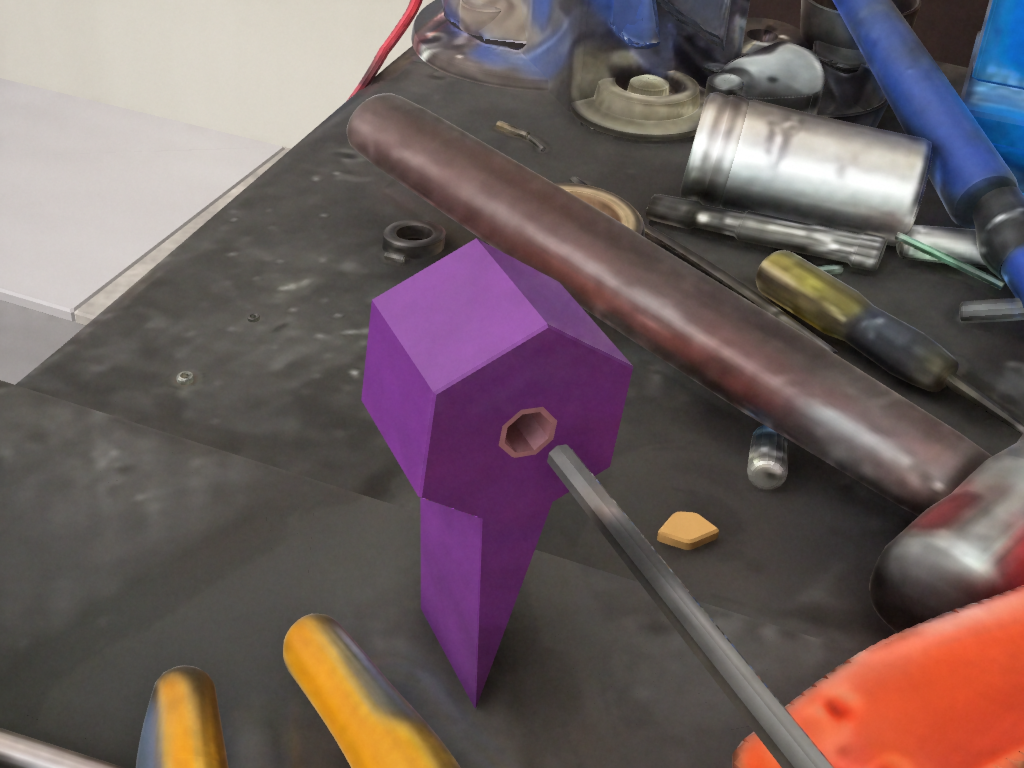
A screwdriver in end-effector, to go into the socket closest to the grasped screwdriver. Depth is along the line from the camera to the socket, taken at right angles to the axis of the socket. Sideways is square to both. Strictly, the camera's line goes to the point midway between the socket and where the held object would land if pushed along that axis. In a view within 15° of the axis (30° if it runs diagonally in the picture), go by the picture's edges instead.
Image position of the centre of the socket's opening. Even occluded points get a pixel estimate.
[528, 432]
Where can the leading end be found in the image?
[558, 454]
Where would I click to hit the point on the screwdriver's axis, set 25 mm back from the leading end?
[627, 539]
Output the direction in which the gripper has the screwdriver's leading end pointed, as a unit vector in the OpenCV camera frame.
[-0.43, -0.53, 0.73]
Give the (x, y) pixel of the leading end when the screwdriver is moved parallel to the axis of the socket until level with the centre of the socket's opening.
[536, 424]
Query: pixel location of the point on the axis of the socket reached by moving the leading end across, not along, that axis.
[550, 463]
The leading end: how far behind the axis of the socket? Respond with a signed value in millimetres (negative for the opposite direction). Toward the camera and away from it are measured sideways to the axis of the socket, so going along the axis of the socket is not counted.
-0.6
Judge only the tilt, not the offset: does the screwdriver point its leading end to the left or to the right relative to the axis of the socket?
left
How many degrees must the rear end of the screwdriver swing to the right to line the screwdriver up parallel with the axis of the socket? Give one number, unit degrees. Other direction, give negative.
-2
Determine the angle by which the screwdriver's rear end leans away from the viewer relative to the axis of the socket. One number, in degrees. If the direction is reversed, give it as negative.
0
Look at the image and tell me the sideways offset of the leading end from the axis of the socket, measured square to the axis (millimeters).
2.2
